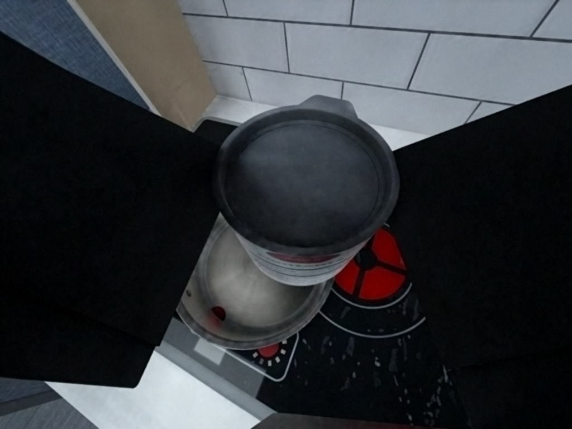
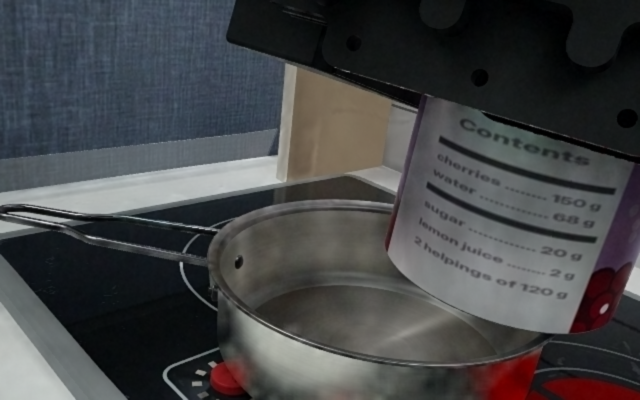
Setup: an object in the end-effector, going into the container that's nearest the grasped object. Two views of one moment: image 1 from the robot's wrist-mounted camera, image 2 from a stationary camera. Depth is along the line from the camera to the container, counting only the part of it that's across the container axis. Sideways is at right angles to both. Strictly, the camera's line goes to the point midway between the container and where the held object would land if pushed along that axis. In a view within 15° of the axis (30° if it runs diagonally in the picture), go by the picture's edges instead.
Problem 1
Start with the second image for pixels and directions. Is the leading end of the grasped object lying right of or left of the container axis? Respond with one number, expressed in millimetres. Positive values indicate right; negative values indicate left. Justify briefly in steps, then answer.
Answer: Lower end at (496, 268), container at (384, 262)
Gap along the axis ≈ 2.8 mm
Pushed straight in, it lands at (494, 277)
Its miss has a component of 110.3 px right
Scale that way ≈ 3.63 px/mm
Offset = 110.3 / 3.63 = 30.4 mm
=> +30.4
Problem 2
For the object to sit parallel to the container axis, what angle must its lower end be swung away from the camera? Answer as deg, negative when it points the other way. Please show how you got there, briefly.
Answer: If it were straight, the object would be seen about 67° from end-on
It's seen about 66° from end-on
Its rear end leans 67 - 66 = 1° closer to the camera, so its lower end points farther from the camera
=> -1
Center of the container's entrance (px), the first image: (250, 249)
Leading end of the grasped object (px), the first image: (299, 228)
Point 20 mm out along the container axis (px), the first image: (239, 236)
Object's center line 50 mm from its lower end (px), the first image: (303, 173)
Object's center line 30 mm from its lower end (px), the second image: (529, 168)
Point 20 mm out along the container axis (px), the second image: (395, 196)
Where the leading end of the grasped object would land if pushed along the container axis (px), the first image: (300, 230)
